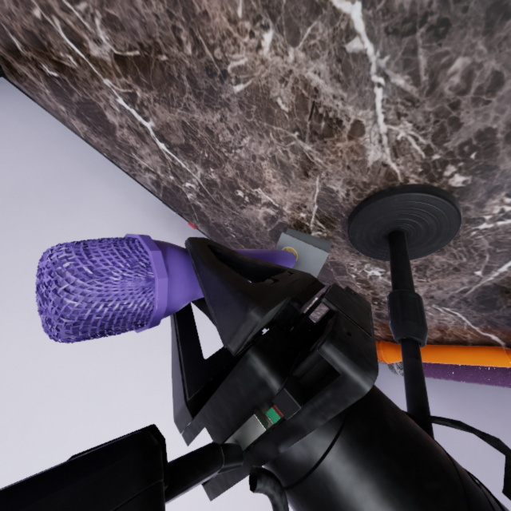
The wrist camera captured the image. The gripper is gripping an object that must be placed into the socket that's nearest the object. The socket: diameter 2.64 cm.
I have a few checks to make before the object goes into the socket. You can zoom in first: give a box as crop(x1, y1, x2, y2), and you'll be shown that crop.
crop(230, 220, 330, 320)
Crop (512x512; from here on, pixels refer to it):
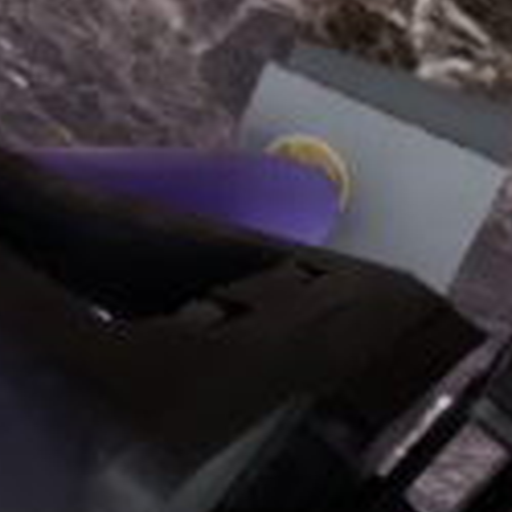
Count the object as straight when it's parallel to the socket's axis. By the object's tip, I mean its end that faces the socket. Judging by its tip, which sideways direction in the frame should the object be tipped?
Left
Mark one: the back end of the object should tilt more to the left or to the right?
right
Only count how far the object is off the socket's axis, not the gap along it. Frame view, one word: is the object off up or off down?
down
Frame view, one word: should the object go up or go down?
up
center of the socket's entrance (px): [298, 184]
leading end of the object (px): [300, 201]
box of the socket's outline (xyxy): [255, 140, 343, 227]
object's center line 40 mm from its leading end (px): [239, 210]
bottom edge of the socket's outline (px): [297, 227]
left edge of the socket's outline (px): [255, 182]
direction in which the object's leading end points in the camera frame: [0.55, -0.04, 0.83]
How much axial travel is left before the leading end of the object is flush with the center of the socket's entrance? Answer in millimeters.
Can't tell exactly from nearly end-on: probably 0 to 23 mm. A side view would help.
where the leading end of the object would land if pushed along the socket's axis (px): [304, 199]
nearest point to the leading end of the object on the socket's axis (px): [294, 186]
